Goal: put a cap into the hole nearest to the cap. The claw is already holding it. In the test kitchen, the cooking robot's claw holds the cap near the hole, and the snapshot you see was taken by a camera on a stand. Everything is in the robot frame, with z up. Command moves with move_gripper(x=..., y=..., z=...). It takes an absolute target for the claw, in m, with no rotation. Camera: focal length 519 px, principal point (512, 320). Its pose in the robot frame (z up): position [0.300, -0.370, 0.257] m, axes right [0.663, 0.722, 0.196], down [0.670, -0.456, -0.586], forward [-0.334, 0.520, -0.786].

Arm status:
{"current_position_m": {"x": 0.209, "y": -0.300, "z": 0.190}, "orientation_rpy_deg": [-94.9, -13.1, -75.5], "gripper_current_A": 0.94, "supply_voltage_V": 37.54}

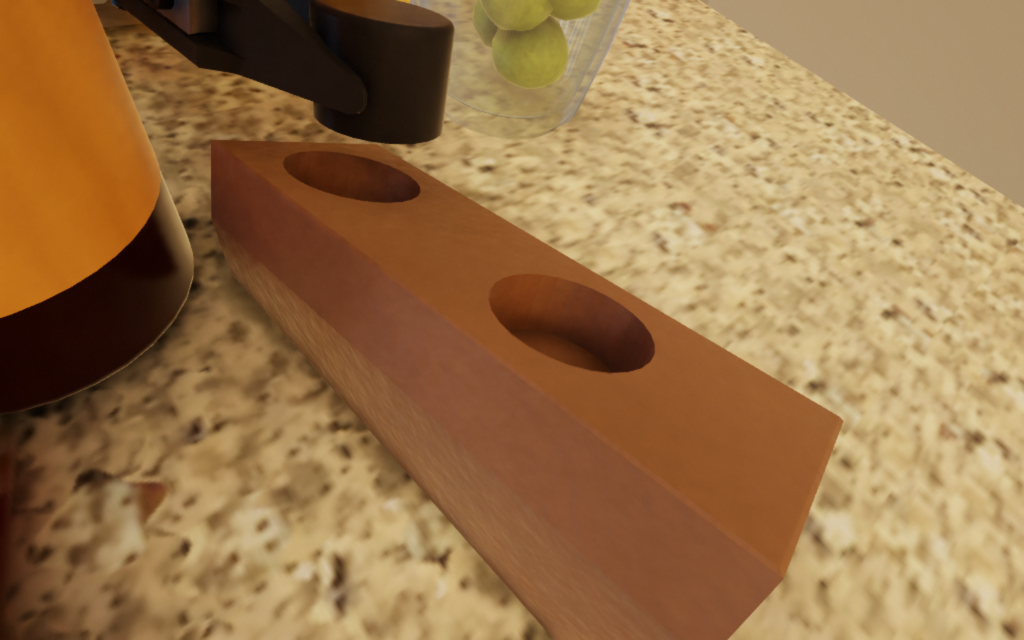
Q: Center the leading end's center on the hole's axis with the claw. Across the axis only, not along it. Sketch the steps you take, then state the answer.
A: Now at {"x": 0.209, "y": -0.300, "z": 0.190}
Move by {"x": 0.000, "y": -0.005, "z": 0.002}
x: 0.209 + 0.000 = 0.209
y: -0.300 - 0.005 = -0.305
z: 0.190 + 0.002 = 0.192
=> move_gripper(x=0.209, y=-0.305, z=0.192)
